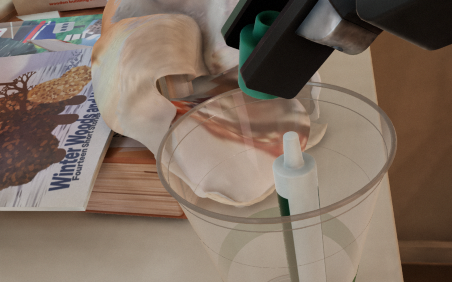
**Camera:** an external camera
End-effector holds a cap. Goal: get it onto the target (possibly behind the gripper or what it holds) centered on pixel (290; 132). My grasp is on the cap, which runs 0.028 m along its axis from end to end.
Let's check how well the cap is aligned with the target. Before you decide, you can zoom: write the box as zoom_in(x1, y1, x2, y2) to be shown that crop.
zoom_in(190, 60, 330, 200)
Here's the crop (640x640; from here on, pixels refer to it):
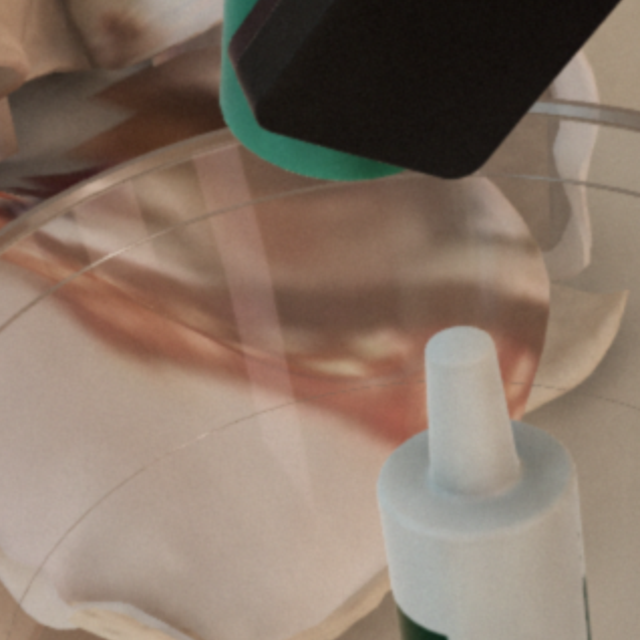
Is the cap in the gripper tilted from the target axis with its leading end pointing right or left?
Left
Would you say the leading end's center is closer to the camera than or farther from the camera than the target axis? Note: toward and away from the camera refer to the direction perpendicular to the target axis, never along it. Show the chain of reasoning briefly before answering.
Leading end at (335, 112), target at (458, 332)
Gap along the axis ≈ 25.0 mm
Pushed straight on, it lands at (370, 369)
Its miss has a component of 25.7 px closer to the camera
Scale that way ≈ 6.57 px/mm
Offset = 25.7 / 6.57 = 3.9 mm
Answer: Closer
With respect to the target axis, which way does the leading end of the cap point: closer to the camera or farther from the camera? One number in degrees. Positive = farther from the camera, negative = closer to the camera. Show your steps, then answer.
If it were straight, the cap would be seen about 62° from end-on
It's seen about 50° from end-on
Its top leans 62 - 50 = 12° closer to the camera, so its leading end points farther from the camera
Answer: +12
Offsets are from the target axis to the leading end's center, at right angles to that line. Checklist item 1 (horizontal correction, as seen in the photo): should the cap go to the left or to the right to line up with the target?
Right
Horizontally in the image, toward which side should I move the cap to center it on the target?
The right.
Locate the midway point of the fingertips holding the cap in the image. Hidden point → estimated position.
(299, 27)
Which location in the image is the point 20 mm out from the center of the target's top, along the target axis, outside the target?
(437, 130)
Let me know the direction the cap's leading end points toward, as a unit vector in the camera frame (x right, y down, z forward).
[-0.05, 0.68, 0.73]
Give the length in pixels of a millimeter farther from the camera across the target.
6.5
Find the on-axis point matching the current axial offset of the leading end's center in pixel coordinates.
(431, 76)
